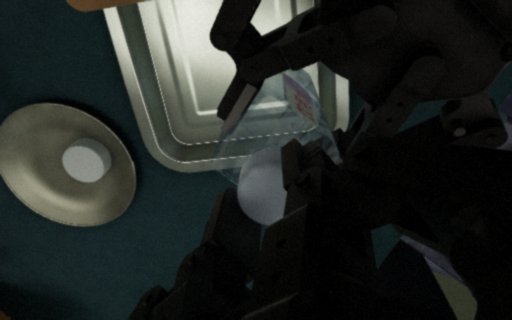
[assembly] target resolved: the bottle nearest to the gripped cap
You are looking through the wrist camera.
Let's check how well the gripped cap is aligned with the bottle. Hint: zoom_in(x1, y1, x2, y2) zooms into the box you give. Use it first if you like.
zoom_in(220, 90, 350, 220)
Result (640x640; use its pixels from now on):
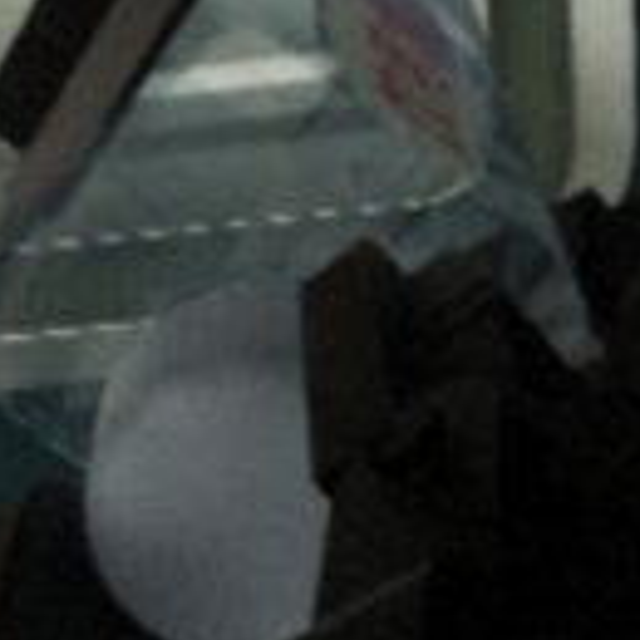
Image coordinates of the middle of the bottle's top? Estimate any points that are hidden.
[264, 371]
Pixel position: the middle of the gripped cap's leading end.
[261, 437]
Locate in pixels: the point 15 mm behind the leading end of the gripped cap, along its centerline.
[260, 519]
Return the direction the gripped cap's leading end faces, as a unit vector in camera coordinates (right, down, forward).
[0.05, -0.39, 0.92]
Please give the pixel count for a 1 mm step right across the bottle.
10.5
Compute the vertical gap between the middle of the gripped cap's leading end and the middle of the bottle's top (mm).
12.7 mm
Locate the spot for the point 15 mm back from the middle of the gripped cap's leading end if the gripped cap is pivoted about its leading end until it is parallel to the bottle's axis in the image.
[261, 531]
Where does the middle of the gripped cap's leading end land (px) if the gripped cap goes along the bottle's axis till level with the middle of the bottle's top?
[262, 370]
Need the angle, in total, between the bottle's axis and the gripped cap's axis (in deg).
4.1°
